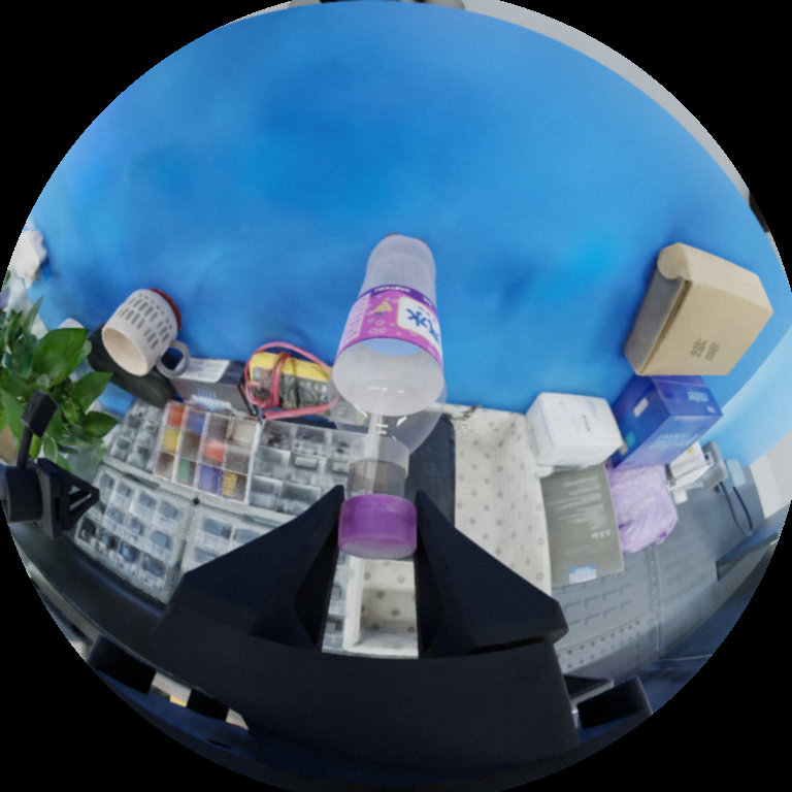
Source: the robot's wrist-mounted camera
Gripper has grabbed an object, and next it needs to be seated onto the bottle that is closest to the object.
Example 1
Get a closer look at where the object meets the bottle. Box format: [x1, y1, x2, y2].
[320, 470, 440, 590]
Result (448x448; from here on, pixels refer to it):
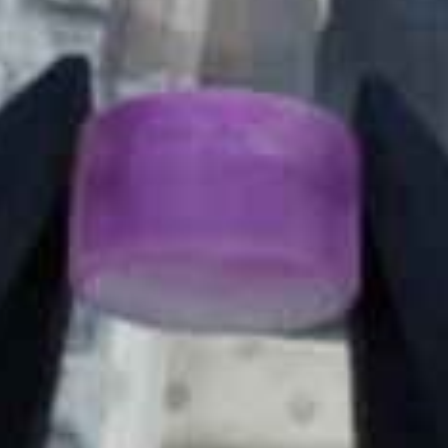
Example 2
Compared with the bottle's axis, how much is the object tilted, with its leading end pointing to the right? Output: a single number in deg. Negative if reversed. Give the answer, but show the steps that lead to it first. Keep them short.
Leading end at (217, 153)
10 mm back along its center line: (214, 238)
If it were straight, that would be at (209, 242)
The difference has a component of 5.0 px to the right
At about 9.72 px/mm, that's 5.0 / 9.72 = 0.5 mm
Its back end leans asin(0.5 / 10) = 3° that way, so its leading end points to the left
Final answer: -3
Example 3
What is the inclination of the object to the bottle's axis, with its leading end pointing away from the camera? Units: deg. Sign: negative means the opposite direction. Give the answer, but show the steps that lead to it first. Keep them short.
If it were straight, the object would be seen about 75° from end-on
It's seen about 65° from end-on
Its back end leans 75 - 65 = 10° nearer to the camera, so its leading end points further from the camera
Final answer: 10
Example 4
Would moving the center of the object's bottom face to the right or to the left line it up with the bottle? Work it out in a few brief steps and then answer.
Leading end at (217, 153), bottle at (204, 107)
Gap along the axis ≈ 5.2 mm
Pushed straight on, it lands at (221, 108)
Its miss has a component of 17.7 px to the right
Scale that way ≈ 9.16 px/mm
Offset = 17.7 / 9.16 = 1.9 mm
Final answer: left
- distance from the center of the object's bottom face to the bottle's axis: 2.0 mm
